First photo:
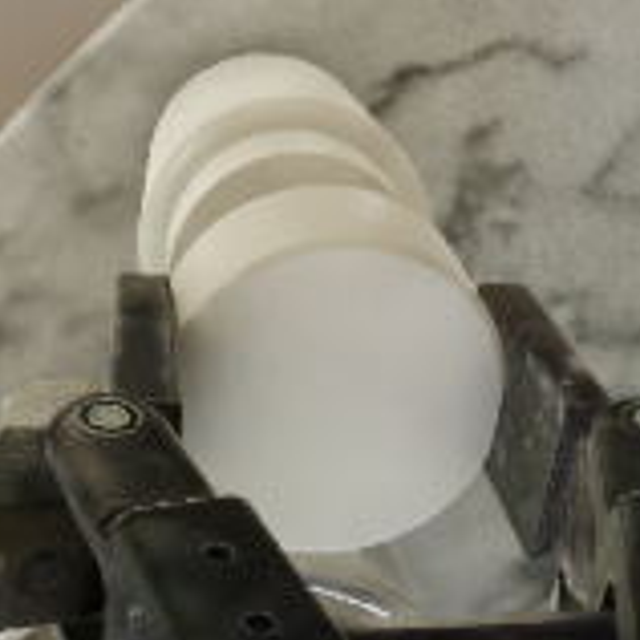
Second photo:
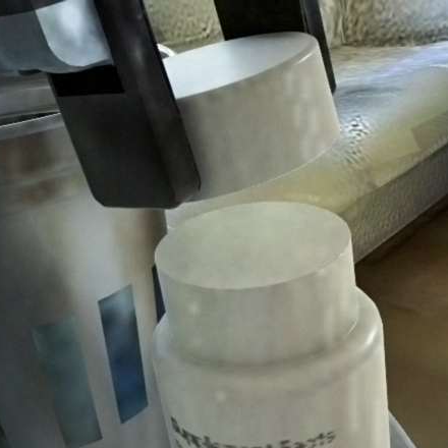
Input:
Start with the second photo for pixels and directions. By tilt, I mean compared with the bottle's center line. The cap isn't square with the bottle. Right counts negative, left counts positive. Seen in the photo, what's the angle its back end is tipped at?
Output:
9°
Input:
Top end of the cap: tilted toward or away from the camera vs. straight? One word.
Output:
away
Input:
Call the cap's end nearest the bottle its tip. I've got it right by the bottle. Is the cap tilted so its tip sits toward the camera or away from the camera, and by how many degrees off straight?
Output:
Tip toward the camera, 2°
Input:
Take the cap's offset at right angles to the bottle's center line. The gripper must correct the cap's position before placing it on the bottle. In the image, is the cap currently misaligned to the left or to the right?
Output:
To the left
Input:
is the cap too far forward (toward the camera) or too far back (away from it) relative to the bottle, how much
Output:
too far back, 0.8 mm
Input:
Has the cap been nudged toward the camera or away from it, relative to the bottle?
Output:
Away from it
